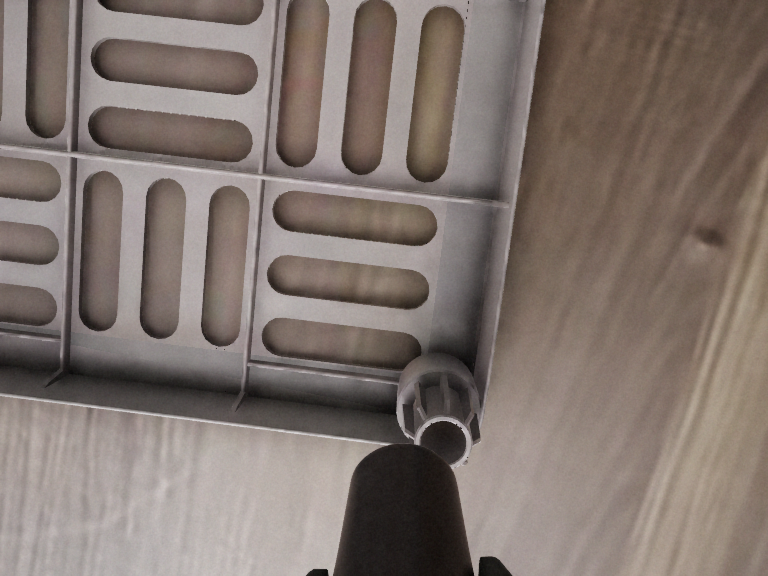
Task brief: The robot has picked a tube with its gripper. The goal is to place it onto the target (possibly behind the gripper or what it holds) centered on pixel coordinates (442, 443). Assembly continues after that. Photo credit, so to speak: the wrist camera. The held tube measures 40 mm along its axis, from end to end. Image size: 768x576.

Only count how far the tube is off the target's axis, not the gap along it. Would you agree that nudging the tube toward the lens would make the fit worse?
No
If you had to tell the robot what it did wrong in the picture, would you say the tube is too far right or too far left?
I'd say it's too far left.
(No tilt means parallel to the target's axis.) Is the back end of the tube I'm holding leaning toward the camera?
No.
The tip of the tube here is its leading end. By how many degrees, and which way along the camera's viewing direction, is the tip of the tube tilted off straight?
13° toward the camera
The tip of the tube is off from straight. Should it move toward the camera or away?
away
